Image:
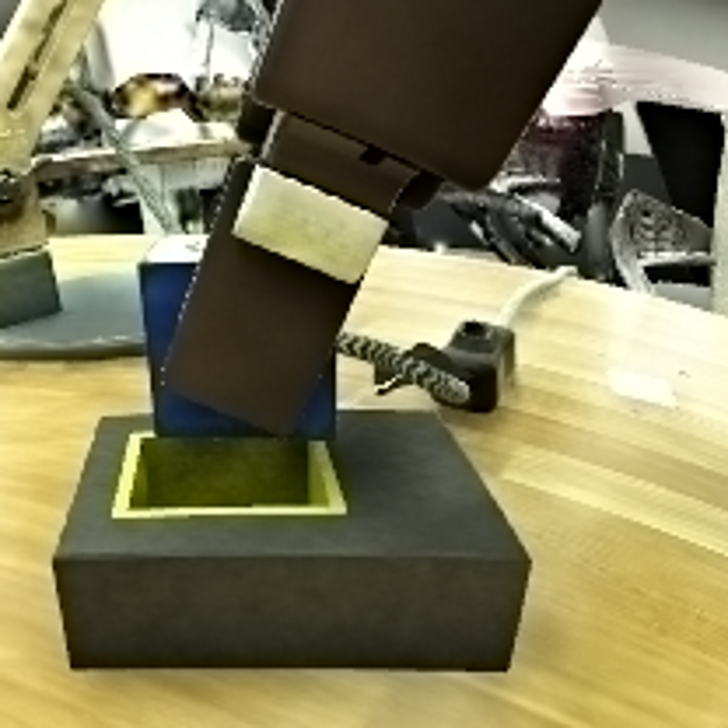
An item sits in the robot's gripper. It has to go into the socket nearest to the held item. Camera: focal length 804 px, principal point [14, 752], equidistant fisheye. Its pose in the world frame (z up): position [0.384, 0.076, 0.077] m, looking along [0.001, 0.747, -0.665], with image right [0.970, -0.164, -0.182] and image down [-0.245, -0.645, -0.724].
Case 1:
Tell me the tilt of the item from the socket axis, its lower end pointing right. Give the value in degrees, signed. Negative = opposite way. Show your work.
Lower end at [247, 407]
10 mm back along its center line: [244, 354]
If it were straight, that would be at [243, 354]
The difference has a component of 1.3 px right
At about 5.86 px/mm, that's 1.3 / 5.86 = 0.2 mm
Its upper end leans asin(0.2 / 10) = 1° that way, so its lower end points left
Answer: -1
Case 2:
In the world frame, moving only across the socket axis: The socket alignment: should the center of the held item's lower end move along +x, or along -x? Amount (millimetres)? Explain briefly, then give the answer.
Move right ≈ -4.1 mm, along [0.93, -0.38, 0.00]
Move to the far side ≈ -7.7 mm, along [0.38, 0.93, 0.00]
x: -4.1 × 0.93 + -7.7 × 0.38 = -6.7 mm
Answer: 6.7 mm -x
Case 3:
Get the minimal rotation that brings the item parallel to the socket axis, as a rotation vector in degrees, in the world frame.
[-1, -1, 0]
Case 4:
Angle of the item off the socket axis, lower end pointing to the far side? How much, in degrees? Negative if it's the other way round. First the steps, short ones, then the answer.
If it were straight, the item would be seen about 71° from end-on
It's seen about 70° from end-on
Its upper end leans 71 - 70 = 1° to the near side, so its lower end points to the far side
Answer: 1
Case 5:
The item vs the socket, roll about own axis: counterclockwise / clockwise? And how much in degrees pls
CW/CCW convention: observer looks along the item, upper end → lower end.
4 degrees clockwise
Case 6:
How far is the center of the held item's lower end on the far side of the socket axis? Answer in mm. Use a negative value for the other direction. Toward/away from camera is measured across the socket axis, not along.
7.7
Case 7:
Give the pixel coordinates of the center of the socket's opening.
[227, 466]
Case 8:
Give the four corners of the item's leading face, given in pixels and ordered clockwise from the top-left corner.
[173, 381], [324, 384], [335, 442], [154, 438]
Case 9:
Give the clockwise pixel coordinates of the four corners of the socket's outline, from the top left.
[141, 437], [309, 432], [331, 506], [127, 510]
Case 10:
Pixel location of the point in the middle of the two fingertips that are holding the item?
[232, 373]
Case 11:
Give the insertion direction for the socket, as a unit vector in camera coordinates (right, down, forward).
[0.18, 0.72, 0.67]
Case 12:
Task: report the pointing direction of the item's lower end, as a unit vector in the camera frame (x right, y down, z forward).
[0.17, 0.71, 0.68]
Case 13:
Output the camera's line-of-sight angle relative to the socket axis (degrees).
67
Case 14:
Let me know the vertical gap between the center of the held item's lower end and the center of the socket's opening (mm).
8.0
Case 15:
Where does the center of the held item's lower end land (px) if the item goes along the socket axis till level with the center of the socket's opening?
[249, 449]
